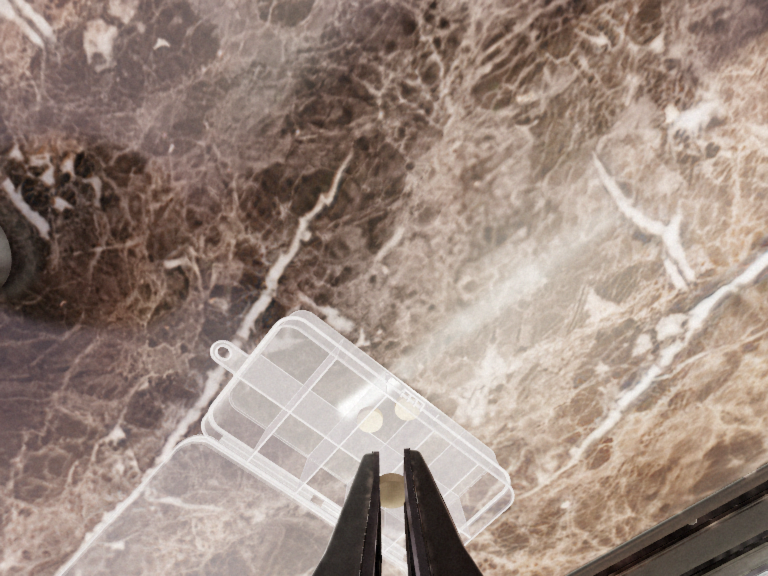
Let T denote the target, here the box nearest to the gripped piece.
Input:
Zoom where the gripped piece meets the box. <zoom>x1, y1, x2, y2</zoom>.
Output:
<zoom>280, 330, 470, 520</zoom>
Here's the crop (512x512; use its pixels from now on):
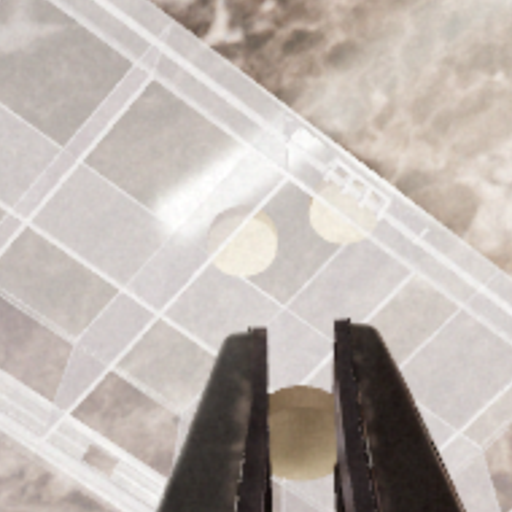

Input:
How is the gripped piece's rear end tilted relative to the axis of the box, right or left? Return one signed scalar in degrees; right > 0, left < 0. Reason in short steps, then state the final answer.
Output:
Leading end at [300, 410]
10 mm back along its center line: [302, 496]
If it were straight, that would be at [302, 490]
The difference has a component of 0.0 px right
At about 8.9 px/mm, that's 0.0 / 8.9 = 0.0 mm
Its rear end leans asin(0.0 / 10) = 0° that way
So: 0

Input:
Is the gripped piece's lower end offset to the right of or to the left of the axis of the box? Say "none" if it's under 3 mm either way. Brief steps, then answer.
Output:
Leading end at [300, 410], box at [286, 292]
Gap along the axis ≈ 19.7 mm
Pushed straight in, it lands at [296, 292]
Its miss has a component of 10.1 px right
Scale that way ≈ 6.59 px/mm
Offset = 10.1 / 6.59 = 1.5 mm
So: none
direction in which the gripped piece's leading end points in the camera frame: [0.00, -0.29, 0.96]
